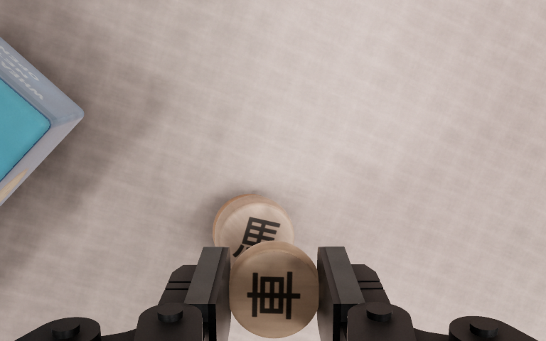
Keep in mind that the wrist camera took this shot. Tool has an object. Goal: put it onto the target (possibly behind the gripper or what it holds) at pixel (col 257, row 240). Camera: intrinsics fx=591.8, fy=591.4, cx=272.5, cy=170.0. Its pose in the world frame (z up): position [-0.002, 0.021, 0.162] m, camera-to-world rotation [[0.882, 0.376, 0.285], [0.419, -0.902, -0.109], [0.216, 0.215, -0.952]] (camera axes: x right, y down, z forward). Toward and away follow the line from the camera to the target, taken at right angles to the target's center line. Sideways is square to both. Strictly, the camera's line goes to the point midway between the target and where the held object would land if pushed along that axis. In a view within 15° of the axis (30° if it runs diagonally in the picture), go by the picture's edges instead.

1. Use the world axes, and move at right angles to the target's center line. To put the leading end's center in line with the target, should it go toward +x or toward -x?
-x
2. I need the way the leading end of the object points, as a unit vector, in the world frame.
[0.24, 0.02, -0.97]
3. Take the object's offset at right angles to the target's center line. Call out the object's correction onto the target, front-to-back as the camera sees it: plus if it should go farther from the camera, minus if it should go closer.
-4.1 mm
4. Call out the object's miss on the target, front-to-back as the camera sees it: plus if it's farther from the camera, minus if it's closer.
+4.1 mm
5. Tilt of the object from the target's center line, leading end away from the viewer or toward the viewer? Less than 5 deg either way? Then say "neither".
Away
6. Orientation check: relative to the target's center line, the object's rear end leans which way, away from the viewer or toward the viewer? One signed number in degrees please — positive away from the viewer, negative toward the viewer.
-10.3
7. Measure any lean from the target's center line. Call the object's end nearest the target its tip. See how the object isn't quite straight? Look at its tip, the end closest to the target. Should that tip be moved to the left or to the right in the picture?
Left
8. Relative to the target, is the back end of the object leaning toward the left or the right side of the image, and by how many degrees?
Toward the left side, 8.9 degrees
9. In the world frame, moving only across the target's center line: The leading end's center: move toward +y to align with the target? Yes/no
Yes
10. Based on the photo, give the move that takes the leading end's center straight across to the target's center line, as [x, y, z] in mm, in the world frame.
[-2.2, 3.9, 0.0]
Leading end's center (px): (274, 282)
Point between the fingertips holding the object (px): (274, 291)
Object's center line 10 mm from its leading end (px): (273, 294)
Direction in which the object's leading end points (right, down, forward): [0.00, -0.14, 0.99]
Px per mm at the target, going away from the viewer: 3.0
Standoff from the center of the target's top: 22.3 mm
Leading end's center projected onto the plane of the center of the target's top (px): (258, 254)
